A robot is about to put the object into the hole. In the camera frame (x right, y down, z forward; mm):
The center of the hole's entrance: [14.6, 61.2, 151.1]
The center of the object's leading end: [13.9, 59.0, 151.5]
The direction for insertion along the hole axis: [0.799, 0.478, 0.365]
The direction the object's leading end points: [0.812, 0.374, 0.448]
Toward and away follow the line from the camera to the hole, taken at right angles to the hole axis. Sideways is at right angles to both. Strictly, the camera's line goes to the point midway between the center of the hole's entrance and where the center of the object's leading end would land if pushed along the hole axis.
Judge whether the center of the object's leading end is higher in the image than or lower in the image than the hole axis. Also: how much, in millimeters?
Higher, 1.8 mm

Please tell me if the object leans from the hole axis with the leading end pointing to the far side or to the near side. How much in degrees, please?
Far side, 3 degrees

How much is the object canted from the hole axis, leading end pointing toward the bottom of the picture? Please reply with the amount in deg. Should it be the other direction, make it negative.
-7
